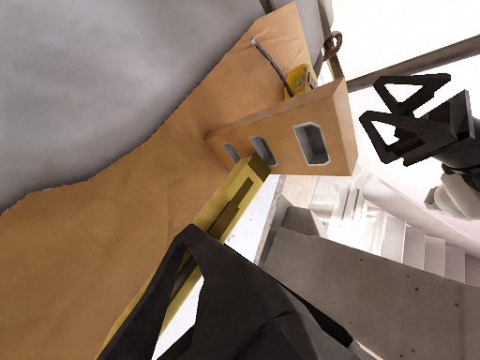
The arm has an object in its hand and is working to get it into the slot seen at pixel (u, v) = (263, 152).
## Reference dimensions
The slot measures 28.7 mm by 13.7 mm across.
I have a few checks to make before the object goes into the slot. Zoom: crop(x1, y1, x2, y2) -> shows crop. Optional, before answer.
crop(190, 130, 350, 290)
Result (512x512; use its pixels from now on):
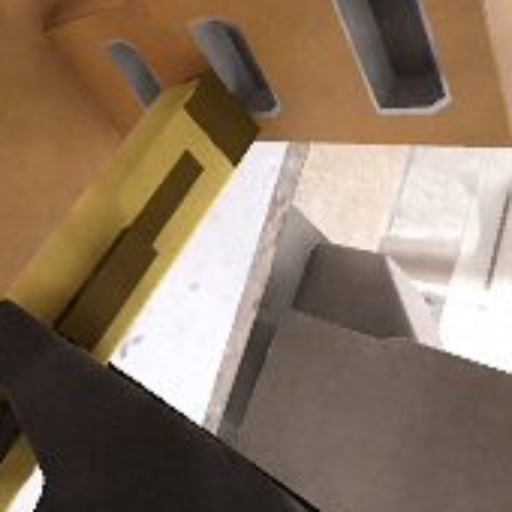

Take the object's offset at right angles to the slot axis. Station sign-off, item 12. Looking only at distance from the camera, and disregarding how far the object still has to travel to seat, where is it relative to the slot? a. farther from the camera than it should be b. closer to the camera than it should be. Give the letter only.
a

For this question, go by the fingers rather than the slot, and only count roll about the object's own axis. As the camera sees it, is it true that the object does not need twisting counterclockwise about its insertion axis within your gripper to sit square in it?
Yes

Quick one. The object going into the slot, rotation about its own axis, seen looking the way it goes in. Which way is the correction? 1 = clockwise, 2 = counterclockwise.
1

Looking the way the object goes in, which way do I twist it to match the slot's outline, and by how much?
Clockwise, 11°

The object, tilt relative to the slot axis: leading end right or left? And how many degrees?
Left, 1°

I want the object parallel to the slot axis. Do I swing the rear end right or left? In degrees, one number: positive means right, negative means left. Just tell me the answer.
-1

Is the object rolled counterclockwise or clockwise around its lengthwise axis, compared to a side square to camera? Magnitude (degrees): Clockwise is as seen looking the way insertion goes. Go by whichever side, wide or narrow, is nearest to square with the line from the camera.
Clockwise, 24°

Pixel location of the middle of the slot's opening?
(236, 69)

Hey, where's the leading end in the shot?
(222, 104)

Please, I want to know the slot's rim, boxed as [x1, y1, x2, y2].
[189, 19, 276, 113]

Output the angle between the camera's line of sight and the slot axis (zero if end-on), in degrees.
51°

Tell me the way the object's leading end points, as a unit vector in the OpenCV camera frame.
[0.54, -0.72, 0.43]

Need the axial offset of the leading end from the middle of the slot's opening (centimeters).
0.1 cm

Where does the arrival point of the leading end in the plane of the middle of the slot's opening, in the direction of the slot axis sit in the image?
(224, 101)

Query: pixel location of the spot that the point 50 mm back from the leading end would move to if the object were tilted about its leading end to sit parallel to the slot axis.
(113, 247)

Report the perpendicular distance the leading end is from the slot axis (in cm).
1.4 cm

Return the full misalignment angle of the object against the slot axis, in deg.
1°
